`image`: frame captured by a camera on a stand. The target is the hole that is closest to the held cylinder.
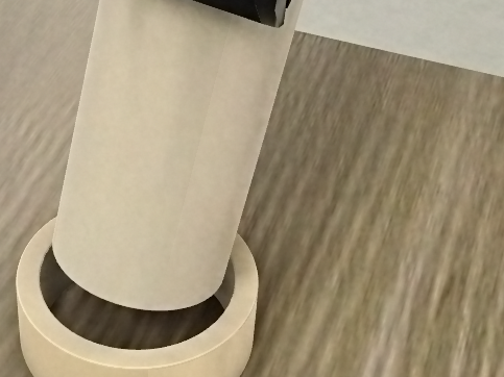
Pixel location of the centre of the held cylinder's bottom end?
(138, 256)

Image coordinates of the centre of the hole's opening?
(137, 274)

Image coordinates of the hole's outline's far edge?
(138, 207)

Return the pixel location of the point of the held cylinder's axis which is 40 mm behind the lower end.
(190, 42)

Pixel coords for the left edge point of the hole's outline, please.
(39, 273)

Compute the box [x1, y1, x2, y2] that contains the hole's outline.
[40, 208, 234, 348]

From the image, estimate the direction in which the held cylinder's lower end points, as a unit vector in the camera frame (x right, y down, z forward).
[-0.22, 0.82, 0.53]

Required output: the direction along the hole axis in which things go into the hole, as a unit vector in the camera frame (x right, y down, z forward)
[-0.04, 0.73, 0.68]

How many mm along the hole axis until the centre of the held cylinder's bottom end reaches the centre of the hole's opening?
4.3 mm

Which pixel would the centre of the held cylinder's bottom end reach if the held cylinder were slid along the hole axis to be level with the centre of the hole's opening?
(138, 274)

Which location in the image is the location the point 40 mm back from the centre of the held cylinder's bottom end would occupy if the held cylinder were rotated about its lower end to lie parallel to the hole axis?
(140, 62)

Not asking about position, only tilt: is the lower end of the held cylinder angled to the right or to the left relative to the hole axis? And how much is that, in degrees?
Left, 11°

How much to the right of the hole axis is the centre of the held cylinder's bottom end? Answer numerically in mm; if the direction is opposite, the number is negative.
0.2

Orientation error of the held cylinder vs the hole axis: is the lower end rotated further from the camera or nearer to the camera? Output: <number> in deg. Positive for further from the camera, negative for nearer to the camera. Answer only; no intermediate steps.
-10

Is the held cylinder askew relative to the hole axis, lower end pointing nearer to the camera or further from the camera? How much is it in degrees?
Nearer, 10°
